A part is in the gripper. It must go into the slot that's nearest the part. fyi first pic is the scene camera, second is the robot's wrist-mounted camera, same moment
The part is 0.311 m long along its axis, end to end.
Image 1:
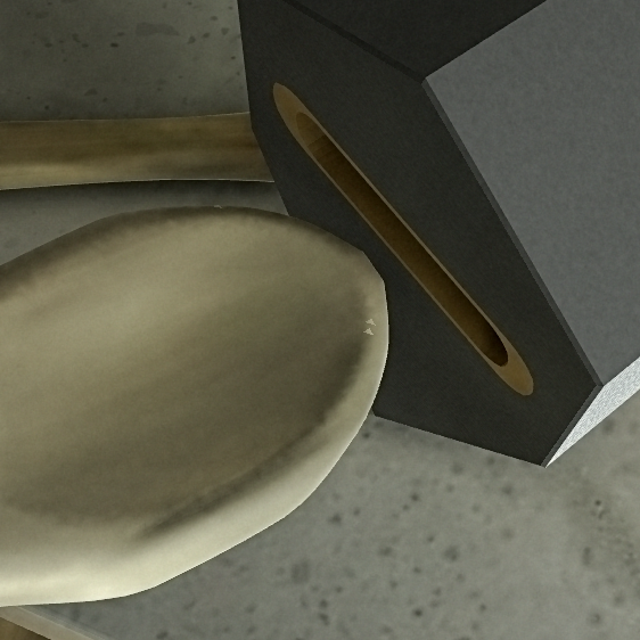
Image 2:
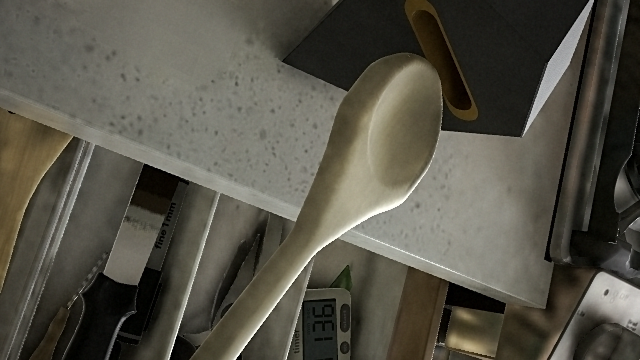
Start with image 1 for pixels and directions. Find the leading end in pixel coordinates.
(373, 270)

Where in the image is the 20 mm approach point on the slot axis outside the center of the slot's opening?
(300, 307)

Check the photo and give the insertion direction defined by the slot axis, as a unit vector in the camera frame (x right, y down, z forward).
[0.73, -0.57, 0.37]

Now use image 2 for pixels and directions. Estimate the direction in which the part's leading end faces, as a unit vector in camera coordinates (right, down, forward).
[0.52, -0.65, 0.56]

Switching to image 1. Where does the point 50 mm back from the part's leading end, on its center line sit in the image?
(83, 419)

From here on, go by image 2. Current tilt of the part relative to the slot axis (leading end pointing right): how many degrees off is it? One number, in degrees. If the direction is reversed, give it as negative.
0

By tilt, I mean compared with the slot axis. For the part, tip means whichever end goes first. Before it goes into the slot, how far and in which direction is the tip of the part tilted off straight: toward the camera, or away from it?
9° away from the camera

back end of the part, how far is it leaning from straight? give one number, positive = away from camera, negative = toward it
-9°

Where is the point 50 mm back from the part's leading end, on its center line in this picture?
(379, 145)

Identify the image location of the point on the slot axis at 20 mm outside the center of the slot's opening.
(419, 92)

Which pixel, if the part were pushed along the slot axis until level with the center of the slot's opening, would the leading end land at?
(440, 65)

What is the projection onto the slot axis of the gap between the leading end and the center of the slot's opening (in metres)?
0.0065 m

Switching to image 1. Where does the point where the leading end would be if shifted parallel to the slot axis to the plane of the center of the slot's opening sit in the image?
(404, 249)

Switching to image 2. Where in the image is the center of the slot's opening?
(442, 62)

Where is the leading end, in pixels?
(433, 74)

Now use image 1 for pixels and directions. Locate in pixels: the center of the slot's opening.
(399, 238)

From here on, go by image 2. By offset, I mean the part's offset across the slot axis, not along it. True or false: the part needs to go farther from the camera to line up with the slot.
False

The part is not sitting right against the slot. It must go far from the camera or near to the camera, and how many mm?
Near to the camera, by 2.2 mm.
